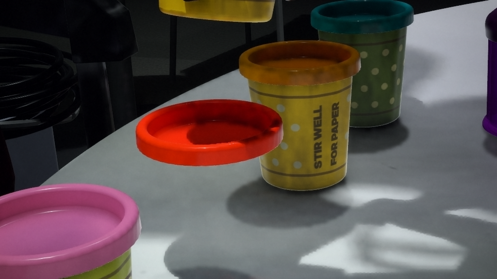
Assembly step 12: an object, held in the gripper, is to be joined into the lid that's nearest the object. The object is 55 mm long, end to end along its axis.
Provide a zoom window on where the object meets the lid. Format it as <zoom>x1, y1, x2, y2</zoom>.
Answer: <zoom>70, 0, 330, 260</zoom>
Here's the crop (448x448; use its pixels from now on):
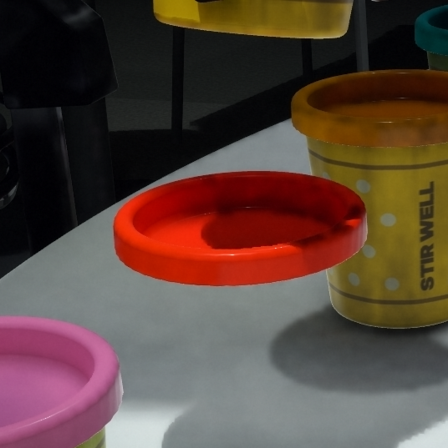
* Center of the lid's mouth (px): [239, 209]
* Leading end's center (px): [249, 30]
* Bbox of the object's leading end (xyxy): [153, 19, 345, 41]
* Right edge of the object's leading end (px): [346, 39]
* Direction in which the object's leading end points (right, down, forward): [-0.10, 0.98, 0.18]
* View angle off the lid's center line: 71 degrees
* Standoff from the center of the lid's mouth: 38 mm
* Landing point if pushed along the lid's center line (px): [262, 214]

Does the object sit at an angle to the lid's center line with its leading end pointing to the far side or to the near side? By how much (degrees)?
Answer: Near side, 10 degrees

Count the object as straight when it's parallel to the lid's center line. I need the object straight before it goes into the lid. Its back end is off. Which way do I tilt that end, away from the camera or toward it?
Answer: Toward the camera.

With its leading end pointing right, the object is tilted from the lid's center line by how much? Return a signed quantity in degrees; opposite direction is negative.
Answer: -9

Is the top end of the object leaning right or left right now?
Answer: Right

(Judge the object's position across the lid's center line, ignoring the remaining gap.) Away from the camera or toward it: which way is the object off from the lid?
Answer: toward

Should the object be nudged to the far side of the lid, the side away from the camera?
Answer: Yes
